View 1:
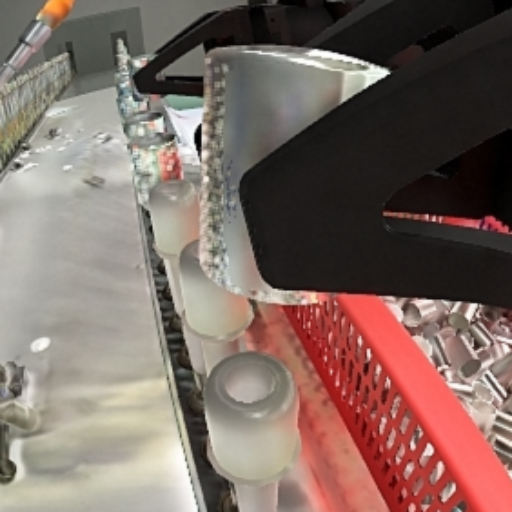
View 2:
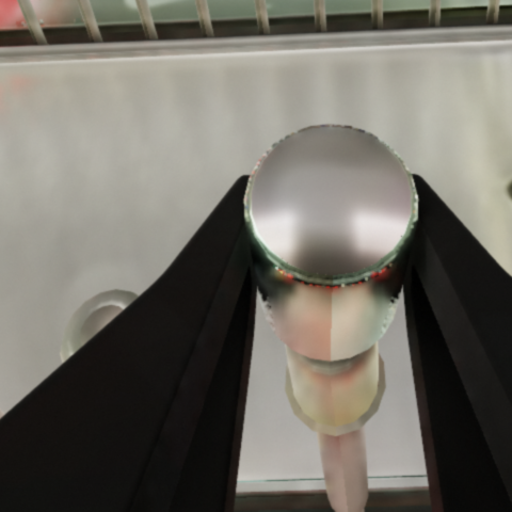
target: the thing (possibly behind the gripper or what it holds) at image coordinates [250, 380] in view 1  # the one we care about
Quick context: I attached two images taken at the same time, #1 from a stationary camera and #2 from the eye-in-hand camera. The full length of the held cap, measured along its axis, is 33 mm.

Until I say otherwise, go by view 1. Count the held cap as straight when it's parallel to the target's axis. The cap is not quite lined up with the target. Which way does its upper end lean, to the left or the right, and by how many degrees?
To the right, 6°
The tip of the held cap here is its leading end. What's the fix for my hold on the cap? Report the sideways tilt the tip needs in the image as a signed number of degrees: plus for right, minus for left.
6°
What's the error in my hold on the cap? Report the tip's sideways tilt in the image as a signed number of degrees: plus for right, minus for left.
-6°
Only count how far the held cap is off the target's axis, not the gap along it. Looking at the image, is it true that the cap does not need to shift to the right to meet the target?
Yes
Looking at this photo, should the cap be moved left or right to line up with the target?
It should be moved left.
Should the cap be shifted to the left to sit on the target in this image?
Yes
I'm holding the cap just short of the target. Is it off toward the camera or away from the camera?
It's off away from the camera.
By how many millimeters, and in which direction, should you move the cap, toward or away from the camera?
3.2 mm toward the camera
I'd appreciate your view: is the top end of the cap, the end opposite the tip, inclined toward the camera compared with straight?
No
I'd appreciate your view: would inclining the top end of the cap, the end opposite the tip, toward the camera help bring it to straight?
Yes
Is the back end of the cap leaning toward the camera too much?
No
